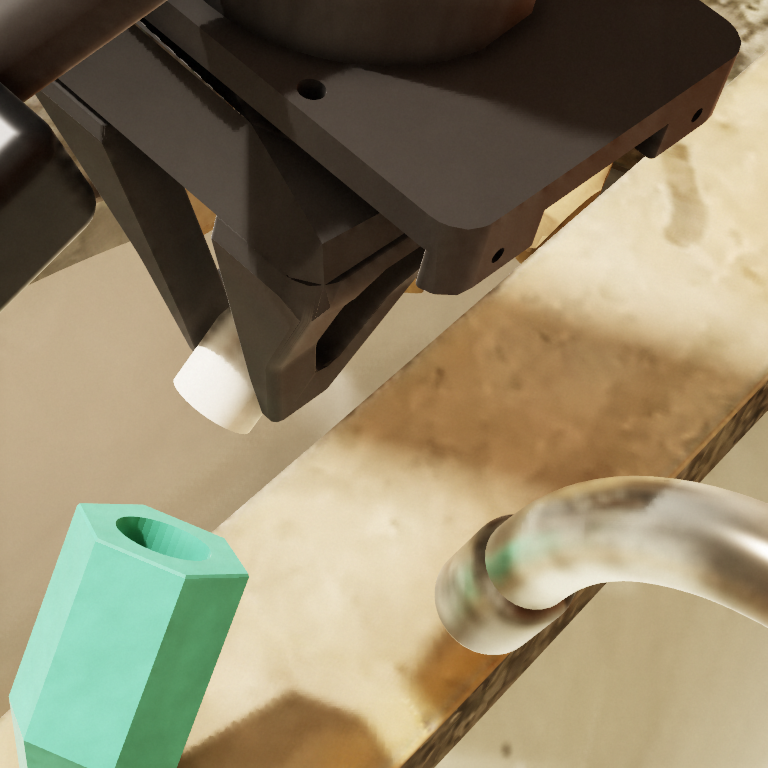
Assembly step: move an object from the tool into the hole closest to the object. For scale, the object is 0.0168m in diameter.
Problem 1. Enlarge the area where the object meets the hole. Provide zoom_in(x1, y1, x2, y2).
zoom_in(0, 240, 330, 570)
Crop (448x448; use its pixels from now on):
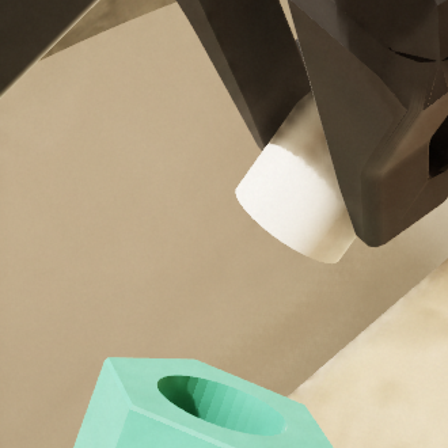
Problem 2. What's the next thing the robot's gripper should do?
Swing the object's back end 15° to the left and 4° away from the viewer, pivoting on its leading end. Then slide it straight in.
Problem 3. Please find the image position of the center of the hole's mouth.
(222, 404)
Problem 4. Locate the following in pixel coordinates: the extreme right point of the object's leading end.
(339, 259)
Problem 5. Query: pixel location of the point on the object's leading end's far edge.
(295, 208)
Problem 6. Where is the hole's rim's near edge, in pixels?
(215, 424)
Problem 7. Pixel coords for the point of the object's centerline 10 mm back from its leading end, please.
(329, 165)
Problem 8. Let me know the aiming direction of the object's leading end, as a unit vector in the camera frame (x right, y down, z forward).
[-0.58, 0.78, 0.22]
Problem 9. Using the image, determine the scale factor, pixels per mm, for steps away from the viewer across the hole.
2.2
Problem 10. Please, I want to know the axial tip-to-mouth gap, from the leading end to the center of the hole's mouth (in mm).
27.0
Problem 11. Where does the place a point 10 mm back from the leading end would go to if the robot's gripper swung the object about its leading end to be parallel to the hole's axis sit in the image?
(313, 155)
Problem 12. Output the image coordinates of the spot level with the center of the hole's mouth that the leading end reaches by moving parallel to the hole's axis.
(221, 405)
